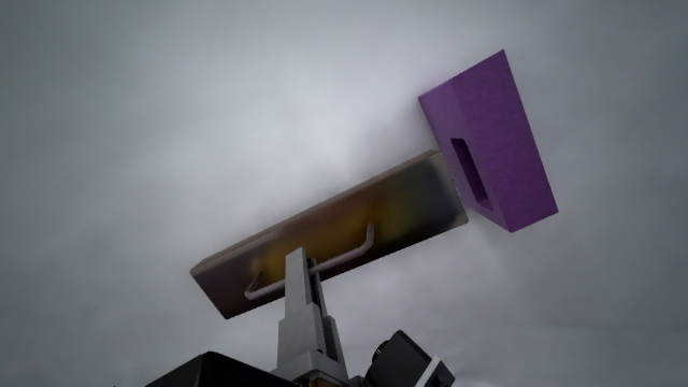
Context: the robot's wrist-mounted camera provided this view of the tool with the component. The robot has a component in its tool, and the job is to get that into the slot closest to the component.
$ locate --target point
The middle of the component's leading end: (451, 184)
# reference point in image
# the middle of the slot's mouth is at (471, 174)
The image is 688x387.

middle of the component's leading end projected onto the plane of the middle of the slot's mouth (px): (474, 172)
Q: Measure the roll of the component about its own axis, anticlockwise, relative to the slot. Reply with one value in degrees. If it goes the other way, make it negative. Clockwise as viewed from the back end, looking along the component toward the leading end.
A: 0
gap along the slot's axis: 18 mm
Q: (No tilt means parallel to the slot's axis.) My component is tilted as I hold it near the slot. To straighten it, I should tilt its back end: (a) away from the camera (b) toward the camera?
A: b
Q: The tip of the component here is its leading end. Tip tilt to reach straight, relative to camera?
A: 3° away from the camera.
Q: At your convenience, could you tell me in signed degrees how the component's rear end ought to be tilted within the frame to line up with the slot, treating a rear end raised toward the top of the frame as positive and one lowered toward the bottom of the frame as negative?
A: -3°
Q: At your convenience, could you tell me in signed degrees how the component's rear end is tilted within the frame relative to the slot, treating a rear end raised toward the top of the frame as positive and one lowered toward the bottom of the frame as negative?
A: +3°
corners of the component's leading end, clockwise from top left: (432, 148), (441, 150), (470, 222), (459, 212)
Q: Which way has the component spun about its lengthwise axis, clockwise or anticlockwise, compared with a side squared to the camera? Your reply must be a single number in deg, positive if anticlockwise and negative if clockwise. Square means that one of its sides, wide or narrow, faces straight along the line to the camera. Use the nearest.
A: -21
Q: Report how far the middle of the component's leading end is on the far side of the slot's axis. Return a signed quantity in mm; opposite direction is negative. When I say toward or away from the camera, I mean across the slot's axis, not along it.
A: -7
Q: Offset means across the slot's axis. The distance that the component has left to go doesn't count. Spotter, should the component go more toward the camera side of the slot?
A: No
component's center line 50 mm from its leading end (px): (389, 212)
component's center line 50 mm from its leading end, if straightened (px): (390, 214)
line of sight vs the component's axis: 78°
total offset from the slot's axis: 7 mm
